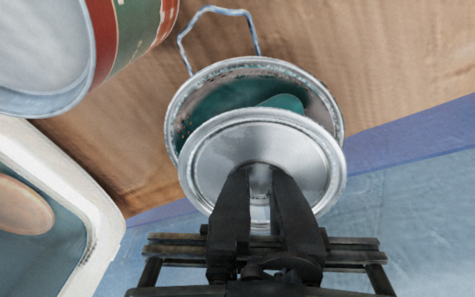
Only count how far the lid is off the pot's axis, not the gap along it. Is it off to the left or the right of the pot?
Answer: right

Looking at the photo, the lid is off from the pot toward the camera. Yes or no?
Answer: No
